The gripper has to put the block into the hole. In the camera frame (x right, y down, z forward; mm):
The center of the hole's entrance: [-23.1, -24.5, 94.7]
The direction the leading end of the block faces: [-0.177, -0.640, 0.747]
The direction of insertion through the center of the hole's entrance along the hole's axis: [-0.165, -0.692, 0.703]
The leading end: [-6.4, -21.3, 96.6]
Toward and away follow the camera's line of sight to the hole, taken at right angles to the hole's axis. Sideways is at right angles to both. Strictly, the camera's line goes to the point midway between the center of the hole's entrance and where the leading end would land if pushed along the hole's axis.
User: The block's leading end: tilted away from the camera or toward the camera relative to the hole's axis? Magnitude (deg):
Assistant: away, 4°
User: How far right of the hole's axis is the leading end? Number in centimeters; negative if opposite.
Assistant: +1.64
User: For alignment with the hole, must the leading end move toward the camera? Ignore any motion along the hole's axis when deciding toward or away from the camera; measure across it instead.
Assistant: yes
